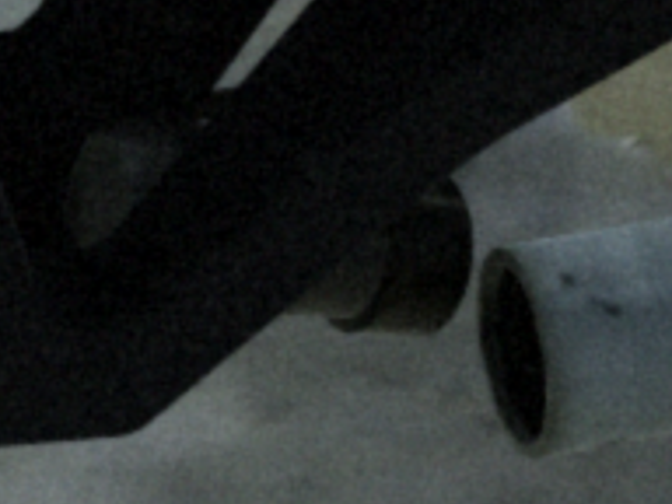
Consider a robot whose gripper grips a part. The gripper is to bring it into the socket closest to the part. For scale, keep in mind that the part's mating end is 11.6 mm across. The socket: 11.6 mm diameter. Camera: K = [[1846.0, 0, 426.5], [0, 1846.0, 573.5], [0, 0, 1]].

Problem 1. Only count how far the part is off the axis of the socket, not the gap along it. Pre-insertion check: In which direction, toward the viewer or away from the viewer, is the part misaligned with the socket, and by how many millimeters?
Away from the viewer, 6 mm
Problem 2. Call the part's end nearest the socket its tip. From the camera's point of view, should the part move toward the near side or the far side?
Toward the near side.
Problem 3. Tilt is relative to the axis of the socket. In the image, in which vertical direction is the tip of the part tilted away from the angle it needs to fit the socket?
Down
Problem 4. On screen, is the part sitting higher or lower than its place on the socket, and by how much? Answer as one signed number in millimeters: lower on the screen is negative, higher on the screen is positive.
+8 mm
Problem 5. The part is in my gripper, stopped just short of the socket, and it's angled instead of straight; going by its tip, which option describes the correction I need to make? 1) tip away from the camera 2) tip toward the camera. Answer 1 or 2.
2
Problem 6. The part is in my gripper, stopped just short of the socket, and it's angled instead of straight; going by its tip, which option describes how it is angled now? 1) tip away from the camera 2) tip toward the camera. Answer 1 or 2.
1
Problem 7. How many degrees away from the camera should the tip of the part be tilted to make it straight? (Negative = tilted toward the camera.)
-18°
